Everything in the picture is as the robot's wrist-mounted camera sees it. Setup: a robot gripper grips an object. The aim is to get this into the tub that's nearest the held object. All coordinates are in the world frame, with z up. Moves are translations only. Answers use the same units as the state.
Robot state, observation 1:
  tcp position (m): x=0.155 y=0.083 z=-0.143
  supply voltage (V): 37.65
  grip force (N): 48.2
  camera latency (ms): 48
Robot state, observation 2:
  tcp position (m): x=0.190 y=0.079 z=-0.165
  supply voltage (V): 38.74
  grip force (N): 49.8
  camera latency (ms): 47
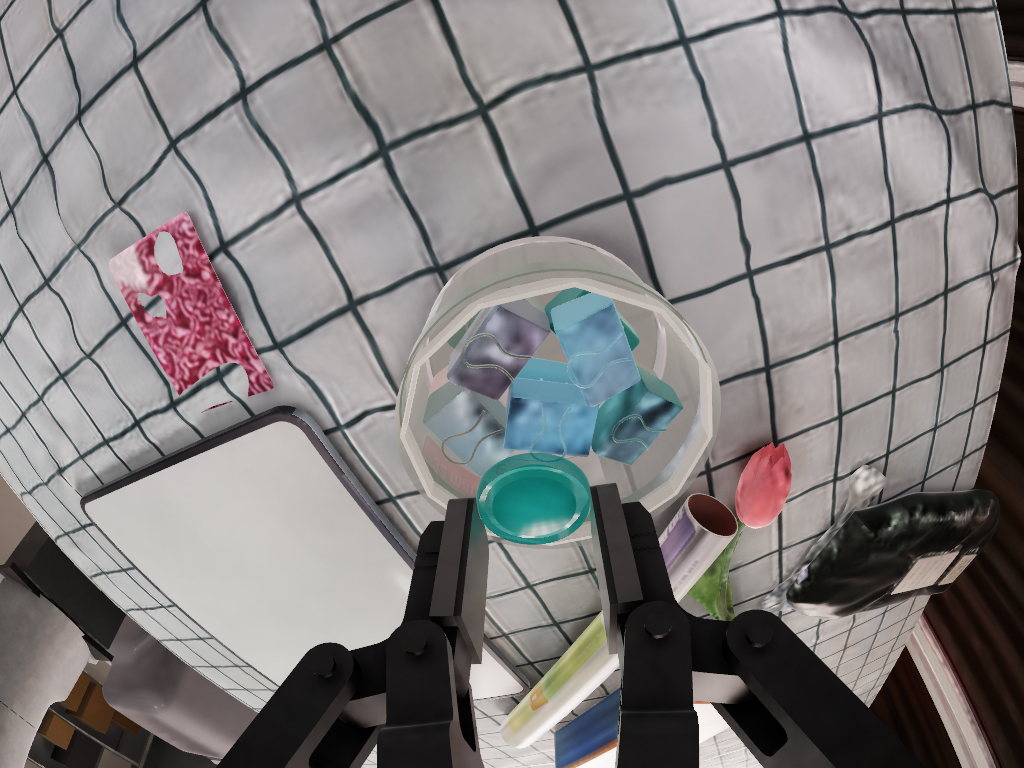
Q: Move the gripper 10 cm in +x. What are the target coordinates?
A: x=0.290 y=0.079 z=-0.165
